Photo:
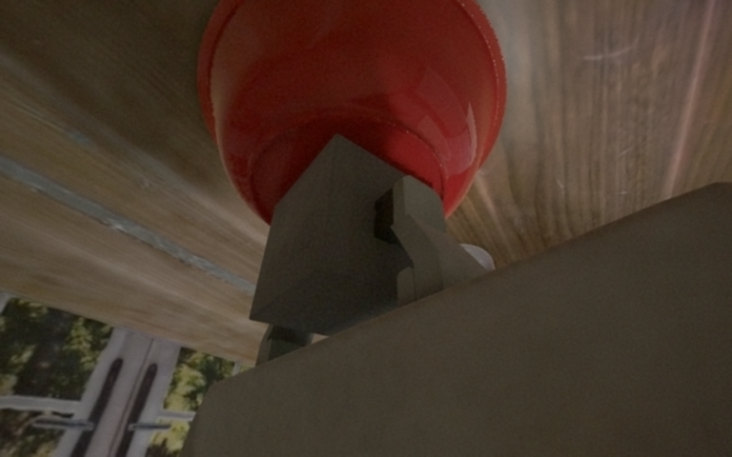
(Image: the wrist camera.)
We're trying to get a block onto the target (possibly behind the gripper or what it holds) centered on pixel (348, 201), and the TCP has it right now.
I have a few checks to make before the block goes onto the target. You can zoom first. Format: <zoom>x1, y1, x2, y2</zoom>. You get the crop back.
<zoom>160, 20, 500, 360</zoom>
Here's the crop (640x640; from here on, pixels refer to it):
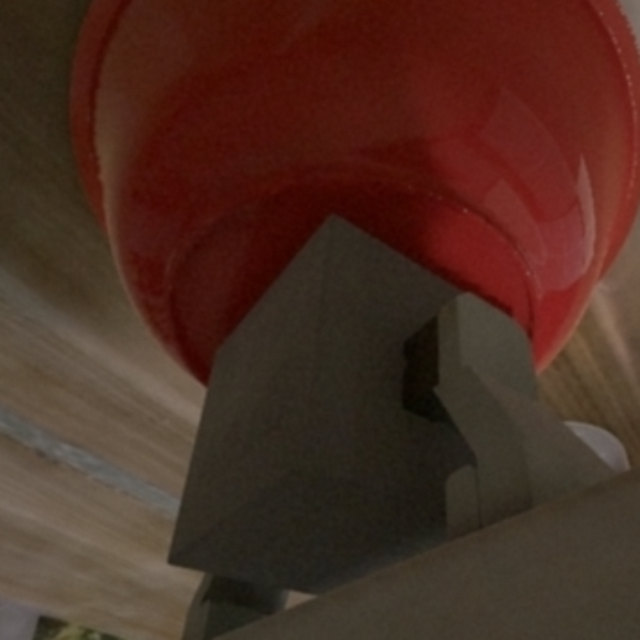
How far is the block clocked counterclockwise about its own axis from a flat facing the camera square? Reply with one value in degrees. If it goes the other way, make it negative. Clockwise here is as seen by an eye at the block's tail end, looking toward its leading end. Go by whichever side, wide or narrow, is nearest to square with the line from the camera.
-34
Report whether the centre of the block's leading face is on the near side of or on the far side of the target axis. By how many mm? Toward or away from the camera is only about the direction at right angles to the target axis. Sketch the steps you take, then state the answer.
Leading end at [365, 340], target at [353, 341]
Gap along the axis ≈ 2.5 mm
Pushed straight on, it lands at [365, 332]
Its miss has a component of 9.4 px to the near side
Scale that way ≈ 2.82 px/mm
Offset = 9.4 / 2.82 = 3.3 mm
So: near side, 3.3 mm
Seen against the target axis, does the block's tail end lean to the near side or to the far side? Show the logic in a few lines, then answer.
If it were straight, the block would be seen about 47° from end-on
It's seen about 50° from end-on
Its tail end leans 50 - 47 = 3° to the far side, so its leading end points to the near side
So: far side
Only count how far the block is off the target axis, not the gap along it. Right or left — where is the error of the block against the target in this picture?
Right
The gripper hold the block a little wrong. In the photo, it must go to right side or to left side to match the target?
Left side
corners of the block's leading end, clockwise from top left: [332, 210], [525, 327], [386, 422], [214, 351]
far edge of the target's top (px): [348, 421]
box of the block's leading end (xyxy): [214, 210, 525, 422]
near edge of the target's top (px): [360, 221]
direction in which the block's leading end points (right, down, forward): [0.01, -0.82, 0.57]
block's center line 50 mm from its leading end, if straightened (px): [353, 535]
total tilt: 3°
